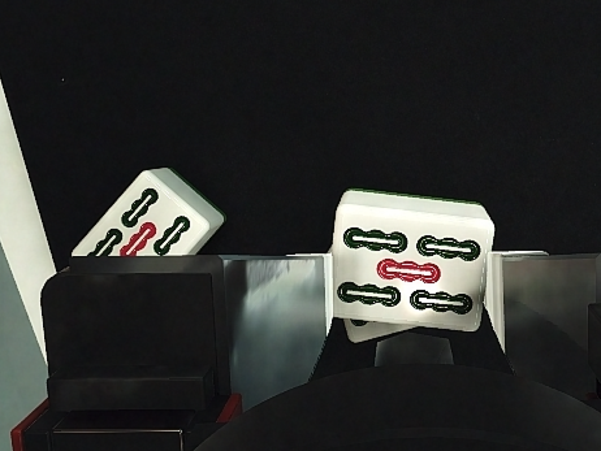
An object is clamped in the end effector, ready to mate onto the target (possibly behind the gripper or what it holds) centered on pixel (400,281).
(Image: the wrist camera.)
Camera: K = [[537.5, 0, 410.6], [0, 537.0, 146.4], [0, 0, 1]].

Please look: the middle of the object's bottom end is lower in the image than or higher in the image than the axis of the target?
higher

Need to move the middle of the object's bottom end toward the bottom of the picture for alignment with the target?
yes

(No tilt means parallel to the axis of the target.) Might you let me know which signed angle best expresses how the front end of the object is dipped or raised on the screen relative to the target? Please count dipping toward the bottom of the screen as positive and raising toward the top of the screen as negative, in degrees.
-7.1°

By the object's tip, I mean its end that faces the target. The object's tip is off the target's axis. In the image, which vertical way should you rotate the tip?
Down

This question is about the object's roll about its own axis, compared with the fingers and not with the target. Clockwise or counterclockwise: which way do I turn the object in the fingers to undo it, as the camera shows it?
counterclockwise

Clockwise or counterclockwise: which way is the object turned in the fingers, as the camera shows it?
clockwise

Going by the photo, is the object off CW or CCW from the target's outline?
It's off 20.4° CW.

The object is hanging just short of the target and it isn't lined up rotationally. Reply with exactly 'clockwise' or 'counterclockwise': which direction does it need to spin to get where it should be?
counterclockwise
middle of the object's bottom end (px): [408, 244]
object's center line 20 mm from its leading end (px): [409, 268]
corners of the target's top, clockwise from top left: [325, 249], [452, 219], [475, 313], [348, 344]
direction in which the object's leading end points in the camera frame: [-0.02, -0.15, 0.99]
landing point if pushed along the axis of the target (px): [408, 239]
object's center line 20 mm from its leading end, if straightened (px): [408, 260]
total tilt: 7.2°
